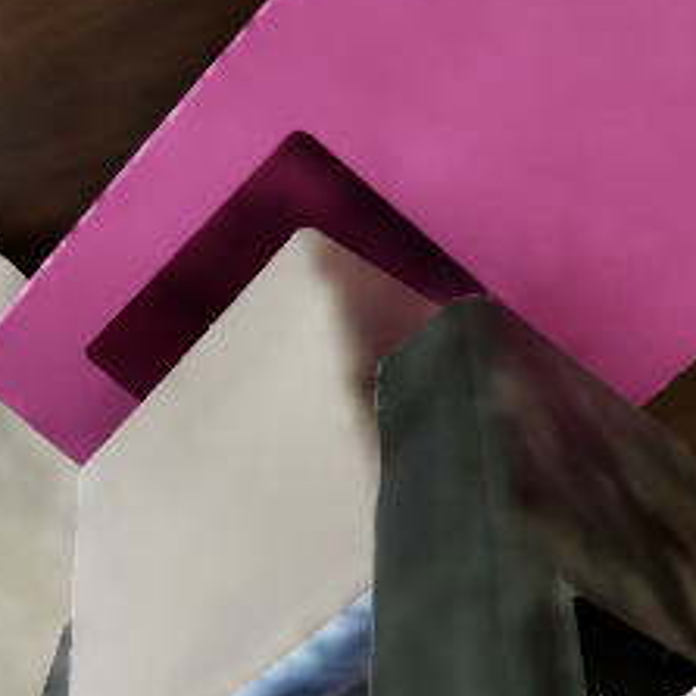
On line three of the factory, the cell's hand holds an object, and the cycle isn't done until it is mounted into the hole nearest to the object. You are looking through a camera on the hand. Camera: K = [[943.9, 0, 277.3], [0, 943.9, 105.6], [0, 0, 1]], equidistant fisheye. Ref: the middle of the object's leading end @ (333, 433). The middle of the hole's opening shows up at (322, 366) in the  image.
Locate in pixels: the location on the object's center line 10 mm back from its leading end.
(360, 530)
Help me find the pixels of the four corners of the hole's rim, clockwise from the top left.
(296, 121), (578, 368), (341, 555), (81, 353)
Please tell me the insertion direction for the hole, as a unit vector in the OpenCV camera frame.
[0.16, -0.26, 0.95]
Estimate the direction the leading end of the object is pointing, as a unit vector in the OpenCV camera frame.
[-0.14, -0.39, 0.91]
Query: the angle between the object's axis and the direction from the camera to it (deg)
45°
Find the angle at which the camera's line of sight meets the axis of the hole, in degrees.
32°
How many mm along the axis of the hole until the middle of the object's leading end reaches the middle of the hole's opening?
7.1 mm
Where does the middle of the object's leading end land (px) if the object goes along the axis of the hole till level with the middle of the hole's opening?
(343, 384)
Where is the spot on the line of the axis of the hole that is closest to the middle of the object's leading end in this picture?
(310, 414)
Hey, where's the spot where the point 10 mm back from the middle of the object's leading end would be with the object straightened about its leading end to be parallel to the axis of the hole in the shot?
(317, 516)
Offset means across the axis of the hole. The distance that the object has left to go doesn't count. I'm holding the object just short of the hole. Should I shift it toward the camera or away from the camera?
I should shift it toward the camera.
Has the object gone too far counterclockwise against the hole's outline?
Yes
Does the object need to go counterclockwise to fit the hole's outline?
No
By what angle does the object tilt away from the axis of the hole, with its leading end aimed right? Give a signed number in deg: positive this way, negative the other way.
-18
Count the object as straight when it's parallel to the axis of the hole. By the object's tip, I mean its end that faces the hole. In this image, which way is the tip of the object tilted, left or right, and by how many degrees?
Left, 18 degrees
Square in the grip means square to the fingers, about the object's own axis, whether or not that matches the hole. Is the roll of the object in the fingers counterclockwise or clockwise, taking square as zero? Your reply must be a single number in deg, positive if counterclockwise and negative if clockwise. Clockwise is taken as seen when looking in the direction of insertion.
+1
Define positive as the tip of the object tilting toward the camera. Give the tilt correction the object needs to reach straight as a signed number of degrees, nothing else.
-6
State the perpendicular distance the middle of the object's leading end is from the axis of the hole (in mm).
2.3 mm
